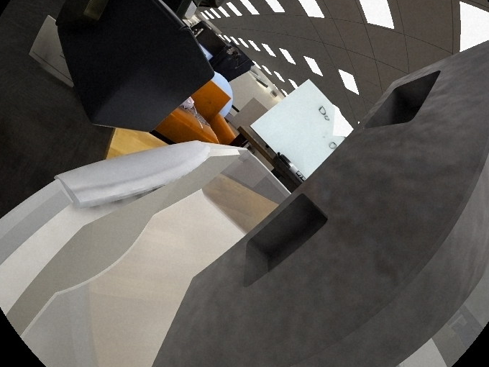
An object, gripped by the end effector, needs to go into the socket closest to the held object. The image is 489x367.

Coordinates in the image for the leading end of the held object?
[161, 92]

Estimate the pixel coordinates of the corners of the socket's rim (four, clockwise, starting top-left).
[246, 242], [302, 192], [330, 218], [242, 290]

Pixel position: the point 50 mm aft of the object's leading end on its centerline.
[111, 17]

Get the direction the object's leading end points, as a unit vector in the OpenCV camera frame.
[0.62, 0.79, 0.02]

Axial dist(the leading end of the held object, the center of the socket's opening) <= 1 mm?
no

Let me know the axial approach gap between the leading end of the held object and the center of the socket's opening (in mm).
62.4 mm

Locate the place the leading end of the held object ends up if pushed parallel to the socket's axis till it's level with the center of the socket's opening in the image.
[303, 237]

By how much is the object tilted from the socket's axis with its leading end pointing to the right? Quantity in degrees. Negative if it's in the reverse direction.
-6

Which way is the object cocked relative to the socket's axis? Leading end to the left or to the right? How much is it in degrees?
left, 6°

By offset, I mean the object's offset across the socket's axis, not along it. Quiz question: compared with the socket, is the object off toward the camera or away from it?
Toward it

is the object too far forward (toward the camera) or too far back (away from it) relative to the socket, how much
too far forward, 16.1 mm

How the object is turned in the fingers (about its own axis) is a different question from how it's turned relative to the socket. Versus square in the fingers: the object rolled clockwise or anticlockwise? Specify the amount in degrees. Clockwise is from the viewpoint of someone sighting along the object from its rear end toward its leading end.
anticlockwise, 8°

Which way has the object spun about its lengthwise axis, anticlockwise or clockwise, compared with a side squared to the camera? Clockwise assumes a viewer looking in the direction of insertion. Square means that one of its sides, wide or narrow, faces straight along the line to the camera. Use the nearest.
clockwise
